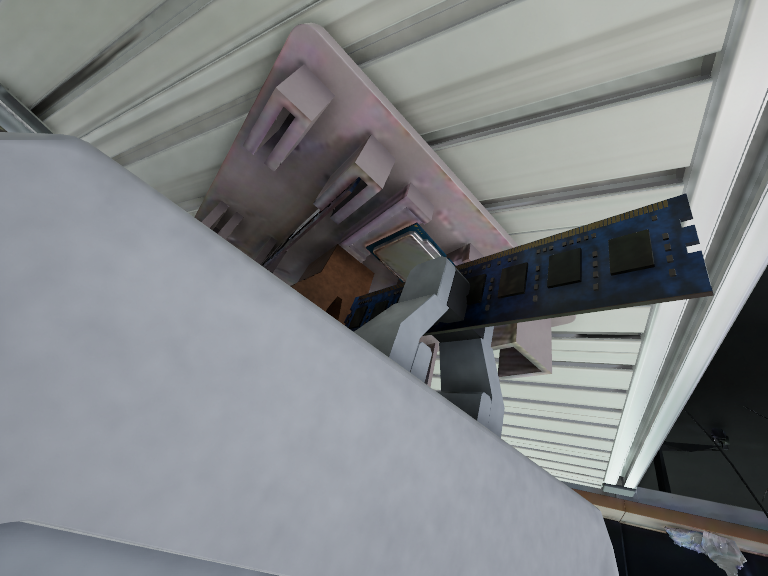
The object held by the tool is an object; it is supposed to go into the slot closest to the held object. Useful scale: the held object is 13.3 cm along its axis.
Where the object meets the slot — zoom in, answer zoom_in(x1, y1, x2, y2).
zoom_in(230, 160, 540, 470)
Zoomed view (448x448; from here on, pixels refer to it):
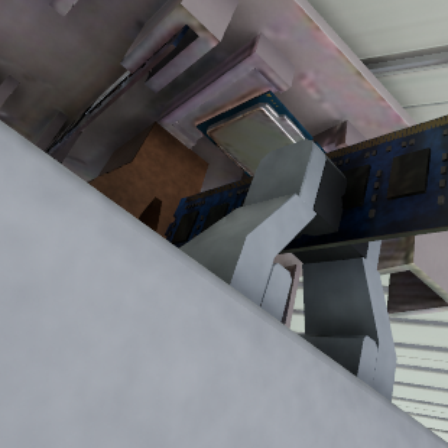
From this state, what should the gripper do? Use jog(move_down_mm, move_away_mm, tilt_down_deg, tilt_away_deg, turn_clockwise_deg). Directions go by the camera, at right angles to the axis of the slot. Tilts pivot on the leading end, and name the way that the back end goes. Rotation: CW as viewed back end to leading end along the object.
jog(-3.0, 3.8, -5, 2, 0)
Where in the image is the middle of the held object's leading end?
(166, 233)
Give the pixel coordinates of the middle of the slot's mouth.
(142, 235)
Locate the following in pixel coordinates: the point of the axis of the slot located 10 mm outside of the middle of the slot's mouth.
(156, 229)
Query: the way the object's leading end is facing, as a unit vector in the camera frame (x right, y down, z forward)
[-0.66, 0.21, 0.72]
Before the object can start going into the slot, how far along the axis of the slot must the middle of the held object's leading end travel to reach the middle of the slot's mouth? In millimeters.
19.5 mm
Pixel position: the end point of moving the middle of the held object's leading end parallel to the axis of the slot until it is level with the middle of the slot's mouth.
(138, 245)
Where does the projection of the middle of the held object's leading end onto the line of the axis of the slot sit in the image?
(171, 222)
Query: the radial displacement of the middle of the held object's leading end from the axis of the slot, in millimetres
4.8 mm
